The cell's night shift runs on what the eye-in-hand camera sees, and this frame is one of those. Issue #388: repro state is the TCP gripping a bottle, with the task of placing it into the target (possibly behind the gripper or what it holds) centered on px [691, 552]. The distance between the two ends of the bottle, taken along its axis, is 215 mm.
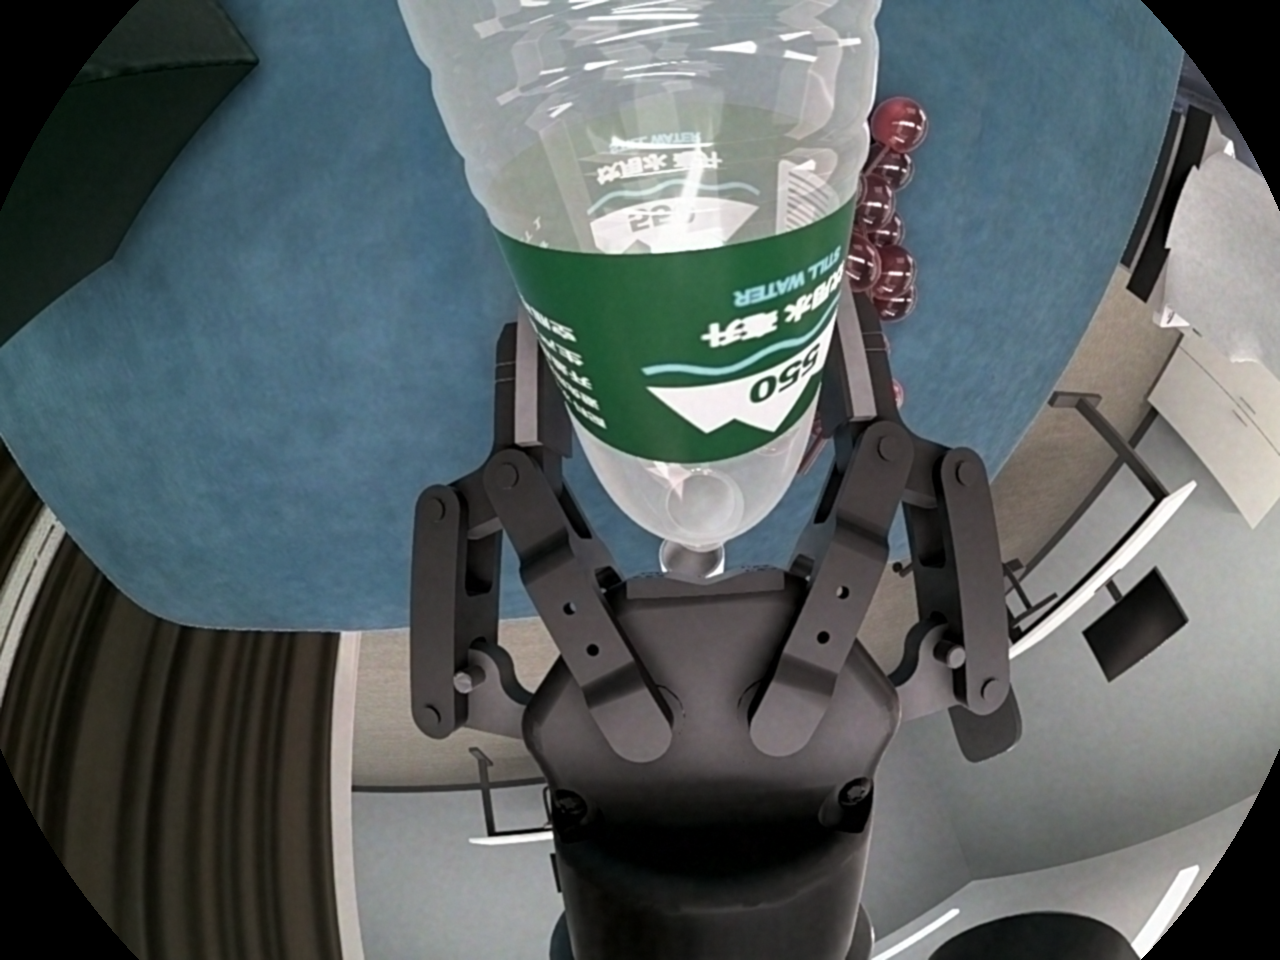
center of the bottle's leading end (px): [702, 522]
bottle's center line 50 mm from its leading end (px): [698, 461]
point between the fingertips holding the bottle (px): [683, 297]
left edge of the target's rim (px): [663, 554]
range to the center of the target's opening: 23.5 cm
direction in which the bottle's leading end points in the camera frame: [0.14, 0.48, 0.87]
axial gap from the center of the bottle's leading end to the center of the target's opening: 35.5 mm
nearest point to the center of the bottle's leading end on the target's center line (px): [687, 508]
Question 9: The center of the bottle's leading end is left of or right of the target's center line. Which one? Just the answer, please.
right
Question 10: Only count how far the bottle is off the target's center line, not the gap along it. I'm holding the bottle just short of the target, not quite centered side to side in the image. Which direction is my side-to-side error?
Rightward.
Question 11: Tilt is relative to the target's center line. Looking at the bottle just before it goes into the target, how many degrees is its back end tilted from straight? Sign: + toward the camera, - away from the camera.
+12°
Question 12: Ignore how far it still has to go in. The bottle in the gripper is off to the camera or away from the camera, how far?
To the camera, 8.0 mm.
